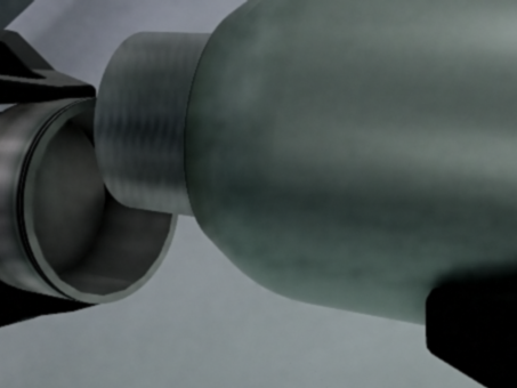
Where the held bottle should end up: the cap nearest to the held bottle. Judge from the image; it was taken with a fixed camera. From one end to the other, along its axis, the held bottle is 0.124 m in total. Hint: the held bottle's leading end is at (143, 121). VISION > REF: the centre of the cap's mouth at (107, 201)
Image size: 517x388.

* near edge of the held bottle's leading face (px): (94, 117)
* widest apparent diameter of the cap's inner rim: 188 px
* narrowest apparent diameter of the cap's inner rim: 141 px
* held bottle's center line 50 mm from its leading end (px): (342, 139)
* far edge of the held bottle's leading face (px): (185, 124)
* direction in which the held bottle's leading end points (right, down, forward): [-0.85, -0.16, 0.49]
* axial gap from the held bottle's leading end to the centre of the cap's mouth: 8.8 mm
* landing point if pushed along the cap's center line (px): (119, 121)
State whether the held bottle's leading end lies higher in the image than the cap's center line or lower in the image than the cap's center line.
higher
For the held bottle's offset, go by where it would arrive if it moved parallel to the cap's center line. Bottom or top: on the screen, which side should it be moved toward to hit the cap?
bottom
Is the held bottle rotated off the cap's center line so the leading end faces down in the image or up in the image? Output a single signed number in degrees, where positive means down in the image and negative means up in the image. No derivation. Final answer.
-4
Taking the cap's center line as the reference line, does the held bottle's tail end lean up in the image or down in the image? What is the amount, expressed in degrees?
down, 4 degrees
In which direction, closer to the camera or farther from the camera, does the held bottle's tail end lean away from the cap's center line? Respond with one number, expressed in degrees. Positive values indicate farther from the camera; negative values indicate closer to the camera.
15
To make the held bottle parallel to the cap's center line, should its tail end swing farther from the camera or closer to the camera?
closer
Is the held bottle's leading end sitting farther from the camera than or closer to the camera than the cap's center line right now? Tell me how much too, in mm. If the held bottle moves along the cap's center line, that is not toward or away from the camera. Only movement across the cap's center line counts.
farther, 3.2 mm
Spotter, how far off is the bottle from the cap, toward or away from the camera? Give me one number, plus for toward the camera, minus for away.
-3.2 mm
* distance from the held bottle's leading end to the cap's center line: 20.1 mm
